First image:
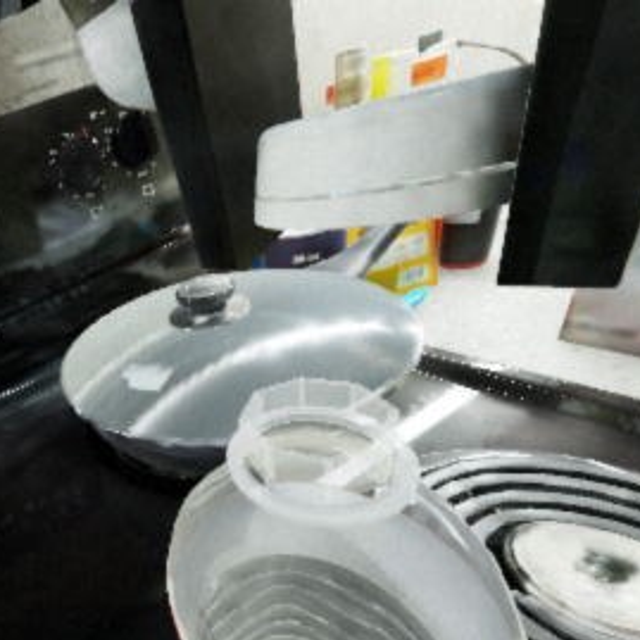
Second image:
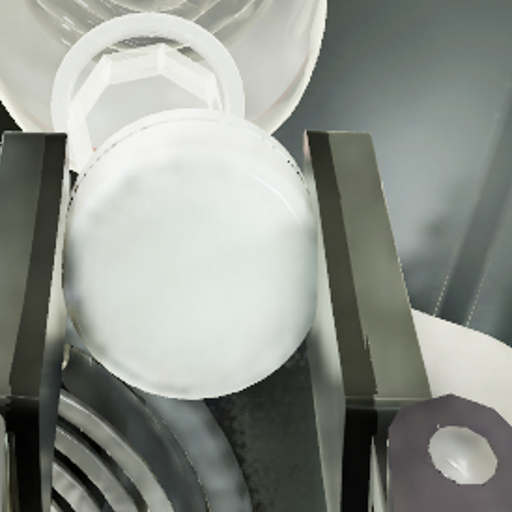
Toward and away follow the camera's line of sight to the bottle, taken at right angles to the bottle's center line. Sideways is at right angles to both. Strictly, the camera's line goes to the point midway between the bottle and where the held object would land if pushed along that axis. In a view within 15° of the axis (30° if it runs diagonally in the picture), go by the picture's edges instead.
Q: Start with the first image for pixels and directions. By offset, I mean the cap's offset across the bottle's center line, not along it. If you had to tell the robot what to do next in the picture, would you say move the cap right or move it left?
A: I'd say move it left.
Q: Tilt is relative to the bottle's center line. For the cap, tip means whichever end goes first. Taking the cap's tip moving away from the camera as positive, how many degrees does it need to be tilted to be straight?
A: 8°
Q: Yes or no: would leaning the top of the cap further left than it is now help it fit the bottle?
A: yes
